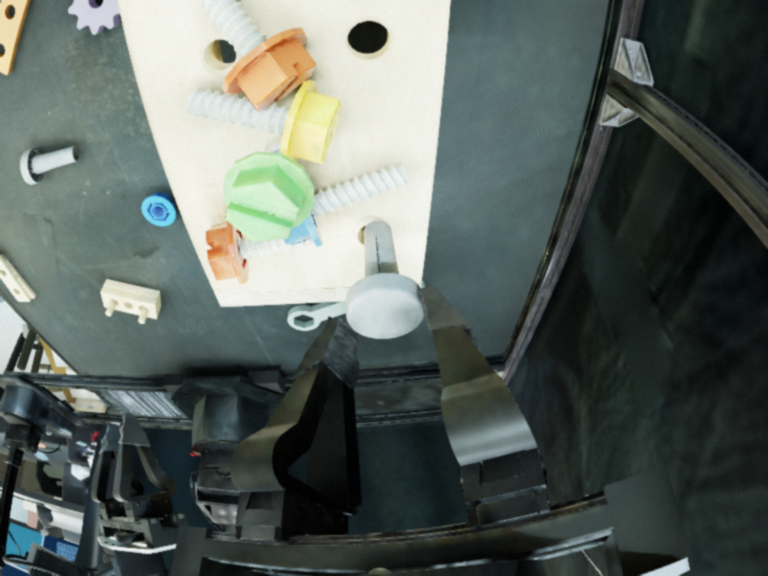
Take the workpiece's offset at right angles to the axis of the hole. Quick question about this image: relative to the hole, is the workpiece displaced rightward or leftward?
It's displaced rightward.
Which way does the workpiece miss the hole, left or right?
right
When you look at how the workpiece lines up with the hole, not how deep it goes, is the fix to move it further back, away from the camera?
Yes
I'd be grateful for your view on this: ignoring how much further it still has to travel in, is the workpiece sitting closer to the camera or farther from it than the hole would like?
closer
